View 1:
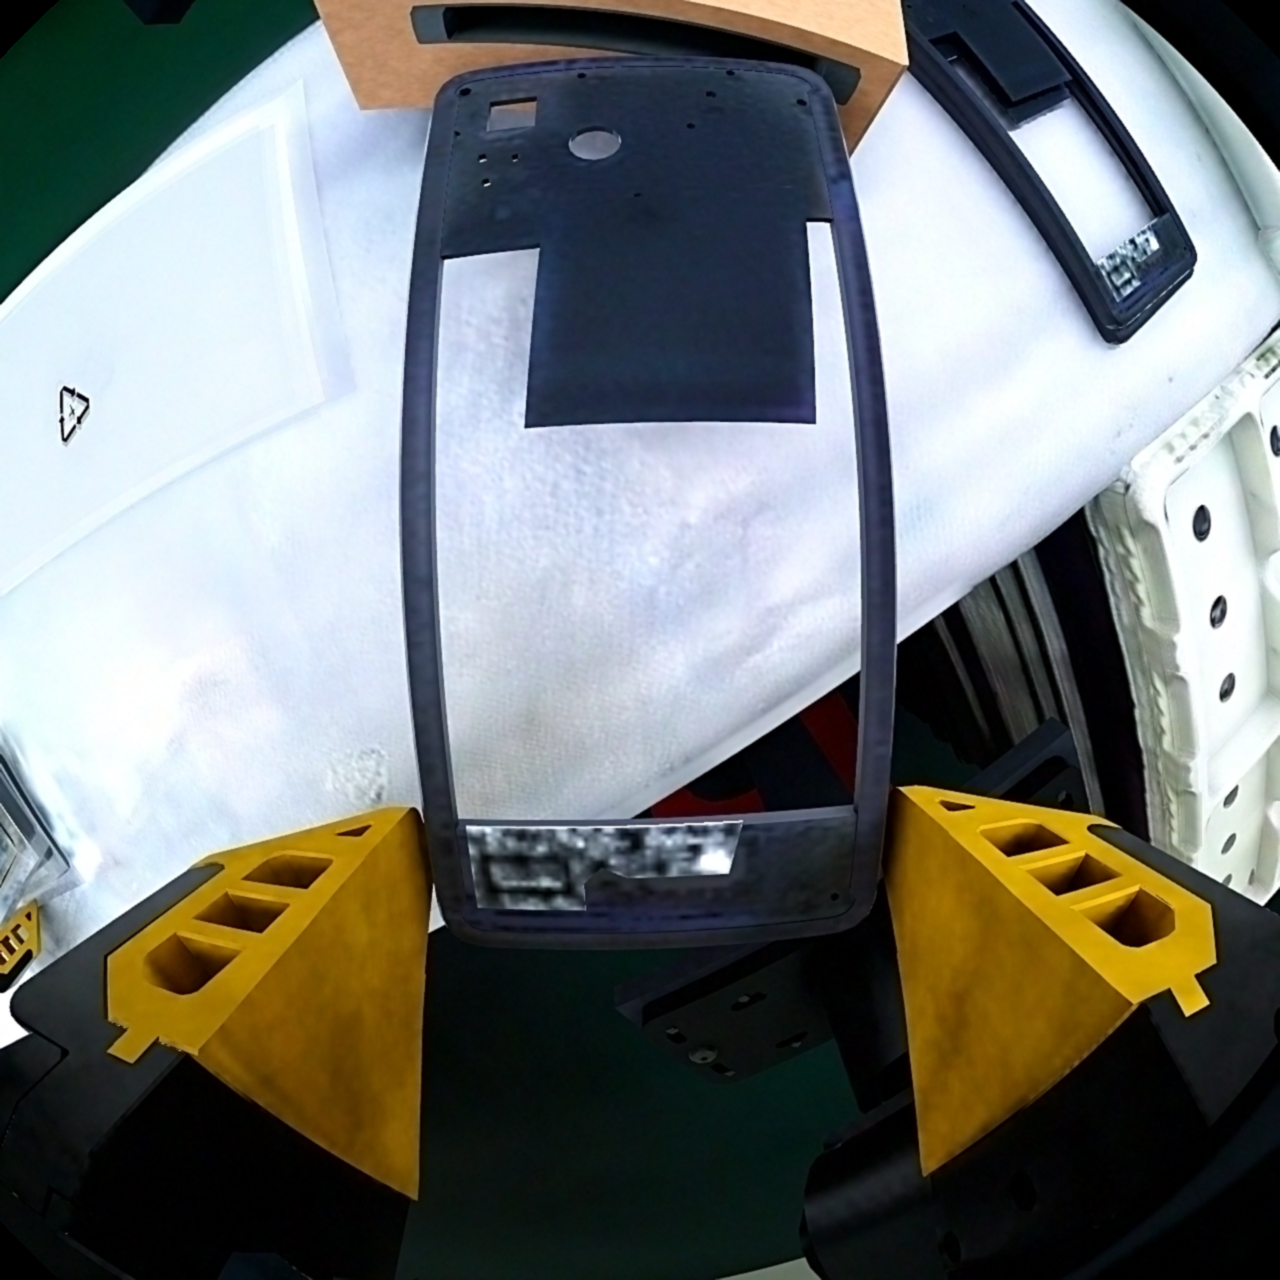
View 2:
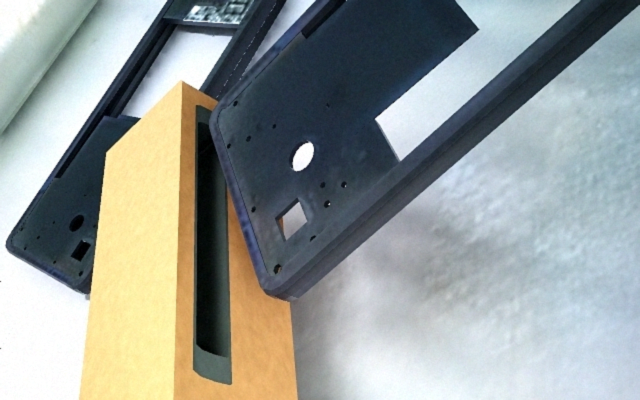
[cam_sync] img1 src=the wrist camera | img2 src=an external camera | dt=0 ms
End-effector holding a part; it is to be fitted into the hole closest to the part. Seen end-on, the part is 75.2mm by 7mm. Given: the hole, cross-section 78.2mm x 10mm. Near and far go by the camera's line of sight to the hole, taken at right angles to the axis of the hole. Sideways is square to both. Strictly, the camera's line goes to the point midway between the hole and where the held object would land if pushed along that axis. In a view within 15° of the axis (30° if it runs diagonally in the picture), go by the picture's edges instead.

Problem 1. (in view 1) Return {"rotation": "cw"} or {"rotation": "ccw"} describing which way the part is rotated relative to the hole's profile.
{"rotation": "ccw"}
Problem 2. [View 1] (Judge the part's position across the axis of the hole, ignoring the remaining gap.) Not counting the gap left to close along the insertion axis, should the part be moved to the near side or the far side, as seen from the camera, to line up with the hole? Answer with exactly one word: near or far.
near
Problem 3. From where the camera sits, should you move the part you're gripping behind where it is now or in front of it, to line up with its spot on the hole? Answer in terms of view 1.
In front
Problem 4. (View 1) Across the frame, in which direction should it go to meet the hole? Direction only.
left
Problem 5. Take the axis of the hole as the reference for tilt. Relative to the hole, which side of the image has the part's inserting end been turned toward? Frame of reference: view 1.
Left
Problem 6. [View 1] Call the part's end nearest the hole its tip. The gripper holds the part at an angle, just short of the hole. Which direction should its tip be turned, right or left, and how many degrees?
Right, 12.9 degrees
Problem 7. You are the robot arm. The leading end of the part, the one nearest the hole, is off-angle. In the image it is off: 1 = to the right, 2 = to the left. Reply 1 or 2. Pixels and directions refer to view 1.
2
